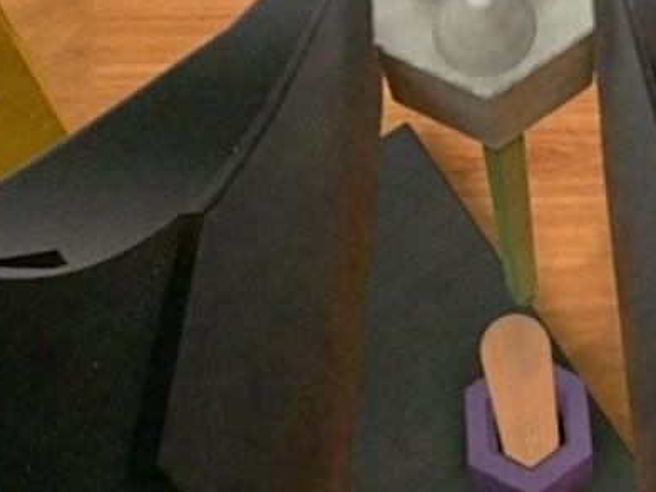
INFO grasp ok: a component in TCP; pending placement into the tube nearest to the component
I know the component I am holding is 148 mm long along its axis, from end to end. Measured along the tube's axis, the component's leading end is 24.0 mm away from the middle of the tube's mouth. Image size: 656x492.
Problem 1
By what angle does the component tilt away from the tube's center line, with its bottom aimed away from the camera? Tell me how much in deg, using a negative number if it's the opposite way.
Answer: 6.8
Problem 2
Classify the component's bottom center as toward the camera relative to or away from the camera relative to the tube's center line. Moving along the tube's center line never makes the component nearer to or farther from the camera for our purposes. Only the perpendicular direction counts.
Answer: away
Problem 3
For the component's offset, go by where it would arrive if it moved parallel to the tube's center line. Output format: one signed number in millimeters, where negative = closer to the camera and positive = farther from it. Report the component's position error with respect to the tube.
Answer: 2.2
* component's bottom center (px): [523, 293]
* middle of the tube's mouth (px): [515, 349]
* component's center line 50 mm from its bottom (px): [514, 224]
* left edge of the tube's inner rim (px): [486, 354]
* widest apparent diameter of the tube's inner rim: 60 px
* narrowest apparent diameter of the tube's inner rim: 57 px
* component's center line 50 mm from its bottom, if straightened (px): [508, 183]
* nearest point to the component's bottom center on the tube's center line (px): [508, 309]
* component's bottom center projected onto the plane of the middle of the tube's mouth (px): [528, 334]
